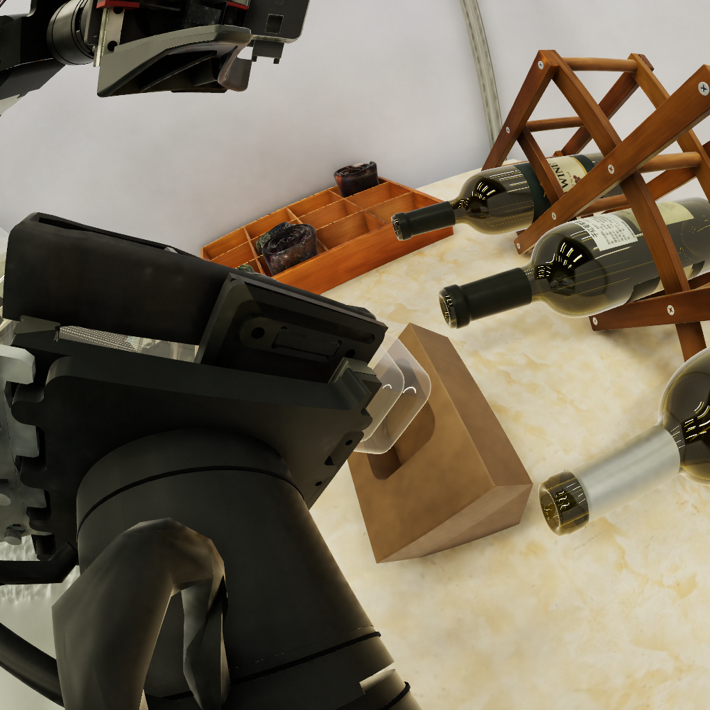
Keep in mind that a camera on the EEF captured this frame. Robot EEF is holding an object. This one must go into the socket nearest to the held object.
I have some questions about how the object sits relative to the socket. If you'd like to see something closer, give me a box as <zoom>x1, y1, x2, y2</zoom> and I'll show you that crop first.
<zoom>250, 250, 530, 530</zoom>
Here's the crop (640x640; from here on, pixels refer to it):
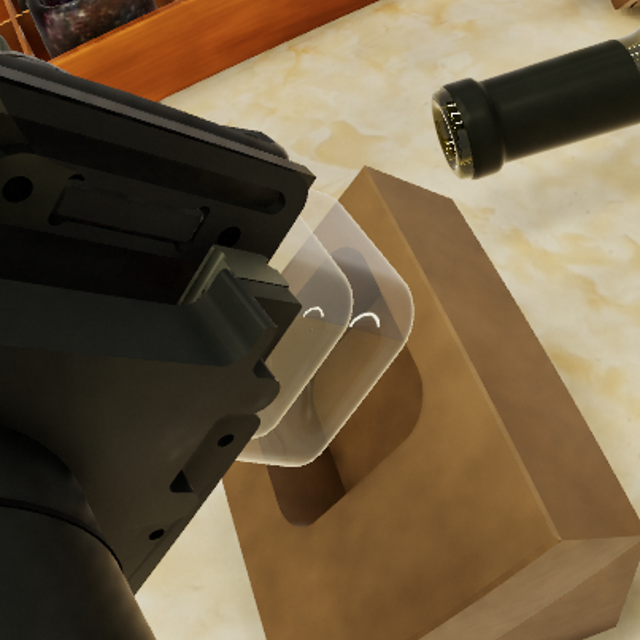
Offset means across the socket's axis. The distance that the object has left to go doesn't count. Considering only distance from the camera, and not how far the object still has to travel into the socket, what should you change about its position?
Move it farther from the camera
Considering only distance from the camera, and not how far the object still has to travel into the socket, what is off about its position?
It is too close to the camera
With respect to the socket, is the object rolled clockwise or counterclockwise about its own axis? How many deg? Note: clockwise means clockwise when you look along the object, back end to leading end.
Counterclockwise, 10°
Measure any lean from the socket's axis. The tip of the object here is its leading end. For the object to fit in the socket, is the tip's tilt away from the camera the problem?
Yes
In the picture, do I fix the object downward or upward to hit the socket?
Fix it downward in the picture.
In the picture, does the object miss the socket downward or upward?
It misses upward in the picture.
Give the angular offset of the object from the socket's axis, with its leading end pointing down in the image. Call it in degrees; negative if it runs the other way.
1
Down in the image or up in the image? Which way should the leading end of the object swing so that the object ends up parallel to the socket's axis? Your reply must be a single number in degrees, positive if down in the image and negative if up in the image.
-1
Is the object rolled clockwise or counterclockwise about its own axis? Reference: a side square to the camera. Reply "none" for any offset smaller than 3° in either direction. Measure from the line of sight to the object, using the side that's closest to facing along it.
Clockwise
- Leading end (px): (319, 330)
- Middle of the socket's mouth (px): (321, 386)
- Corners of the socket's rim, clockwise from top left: (350, 228), (437, 409), (290, 543), (236, 368)
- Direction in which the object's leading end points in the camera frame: [0.80, 0.25, 0.54]
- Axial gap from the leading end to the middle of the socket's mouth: 5.3 mm
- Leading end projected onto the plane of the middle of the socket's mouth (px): (335, 333)
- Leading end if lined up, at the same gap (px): (305, 384)
